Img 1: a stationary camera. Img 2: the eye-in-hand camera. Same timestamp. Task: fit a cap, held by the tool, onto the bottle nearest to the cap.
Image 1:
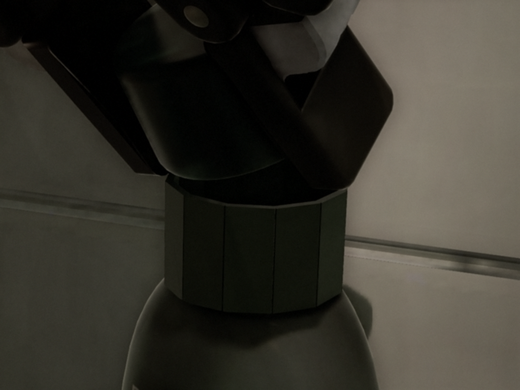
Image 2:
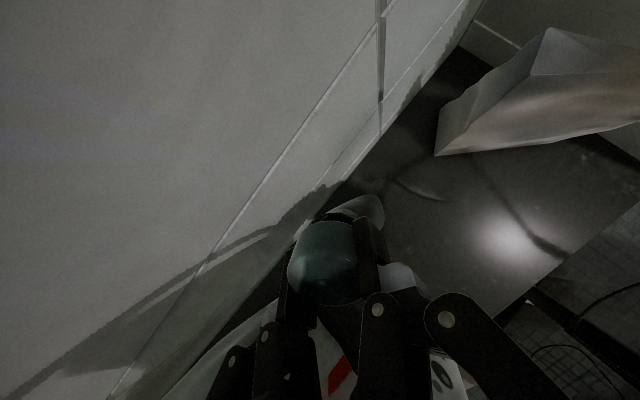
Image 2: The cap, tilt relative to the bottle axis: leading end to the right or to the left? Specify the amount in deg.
Left, 3.7°

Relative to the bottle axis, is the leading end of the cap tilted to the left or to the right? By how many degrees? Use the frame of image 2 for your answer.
Left, 3.7°

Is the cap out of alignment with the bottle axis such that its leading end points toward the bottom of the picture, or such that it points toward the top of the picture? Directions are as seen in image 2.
Up

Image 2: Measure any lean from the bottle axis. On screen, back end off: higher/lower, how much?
Lower, 26.6°

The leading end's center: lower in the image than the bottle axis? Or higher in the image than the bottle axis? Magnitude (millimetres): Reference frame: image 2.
Lower, 0.2 mm

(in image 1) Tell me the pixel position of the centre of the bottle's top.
(257, 178)

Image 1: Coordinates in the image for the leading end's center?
(257, 125)

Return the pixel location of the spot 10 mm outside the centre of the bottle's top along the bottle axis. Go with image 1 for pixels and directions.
(258, 124)

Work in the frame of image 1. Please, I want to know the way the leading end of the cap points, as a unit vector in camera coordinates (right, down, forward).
[0.38, 0.79, 0.49]

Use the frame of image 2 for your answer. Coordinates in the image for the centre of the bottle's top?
(335, 241)

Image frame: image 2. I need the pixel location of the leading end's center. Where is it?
(331, 246)

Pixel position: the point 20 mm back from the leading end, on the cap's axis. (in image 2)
(326, 277)

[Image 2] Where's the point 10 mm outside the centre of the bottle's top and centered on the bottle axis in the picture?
(332, 246)

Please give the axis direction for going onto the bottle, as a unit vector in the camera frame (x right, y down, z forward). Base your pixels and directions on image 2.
[0.26, -0.08, 0.96]

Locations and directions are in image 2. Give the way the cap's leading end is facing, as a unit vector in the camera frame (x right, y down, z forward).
[0.17, -0.52, 0.84]

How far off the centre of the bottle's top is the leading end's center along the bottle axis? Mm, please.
9.7 mm

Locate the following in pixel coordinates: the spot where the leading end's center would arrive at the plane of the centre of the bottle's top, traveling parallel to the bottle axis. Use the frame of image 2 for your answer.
(335, 241)

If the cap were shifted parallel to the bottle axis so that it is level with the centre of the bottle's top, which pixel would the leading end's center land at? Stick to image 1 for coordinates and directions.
(255, 177)

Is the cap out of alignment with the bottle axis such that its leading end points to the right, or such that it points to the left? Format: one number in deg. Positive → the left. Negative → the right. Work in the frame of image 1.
-23.4

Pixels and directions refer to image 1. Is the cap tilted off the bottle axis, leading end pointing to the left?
No

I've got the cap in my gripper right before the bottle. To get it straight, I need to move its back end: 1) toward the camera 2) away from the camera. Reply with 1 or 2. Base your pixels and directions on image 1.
2

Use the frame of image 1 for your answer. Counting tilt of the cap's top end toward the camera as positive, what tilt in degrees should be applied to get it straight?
-13.7°
